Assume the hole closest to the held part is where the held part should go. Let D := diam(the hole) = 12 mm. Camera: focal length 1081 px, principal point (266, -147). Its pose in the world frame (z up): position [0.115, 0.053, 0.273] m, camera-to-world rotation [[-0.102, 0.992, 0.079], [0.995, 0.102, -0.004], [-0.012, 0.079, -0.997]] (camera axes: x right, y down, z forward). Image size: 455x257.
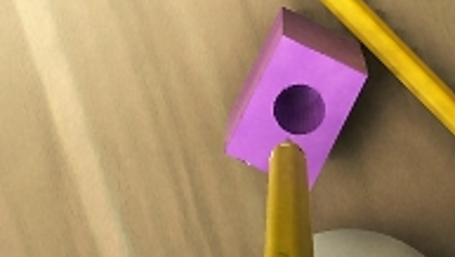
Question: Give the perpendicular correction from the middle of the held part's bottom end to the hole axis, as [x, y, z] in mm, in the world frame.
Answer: [-0.4, 2.8, 0.0]
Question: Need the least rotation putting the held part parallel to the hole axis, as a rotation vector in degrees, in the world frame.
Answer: [-1, 5, 0]
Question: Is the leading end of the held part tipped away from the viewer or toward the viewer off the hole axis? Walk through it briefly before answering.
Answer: Leading end at (287, 139)
50 mm back along its center line: (288, 218)
If it were straight, that would be at (290, 242)
The difference has a component of 23.9 px toward the viewer
At about 5.84 px/mm, that's 23.9 / 5.84 = 4.1 mm
Its tail end leans asin(4.1 / 50) = 5° that way, so its leading end points away from the viewer
Final answer: Away
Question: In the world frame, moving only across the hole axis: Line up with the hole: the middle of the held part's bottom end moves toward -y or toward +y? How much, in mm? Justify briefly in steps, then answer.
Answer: Move to the right ≈ 2.8 mm, along [-0.14, 0.99, 0.00]
Move away from the viewer ≈ 0.0 mm, along [0.99, 0.14, 0.00]
y: 2.8 × 0.99 + 0.0 × 0.14 = 2.8 mm
Final answer: 2.8 mm +y
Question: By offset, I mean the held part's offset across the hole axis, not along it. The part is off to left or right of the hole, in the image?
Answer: Left
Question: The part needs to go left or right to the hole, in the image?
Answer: Right
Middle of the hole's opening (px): (299, 109)
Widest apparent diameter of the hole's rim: 53 px
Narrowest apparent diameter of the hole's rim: 50 px
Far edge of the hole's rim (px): (300, 135)
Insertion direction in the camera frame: [0.01, -0.08, 1.00]
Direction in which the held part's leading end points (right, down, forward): [0.02, 0.00, 1.00]
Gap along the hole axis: 19.7 mm
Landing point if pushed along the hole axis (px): (287, 110)
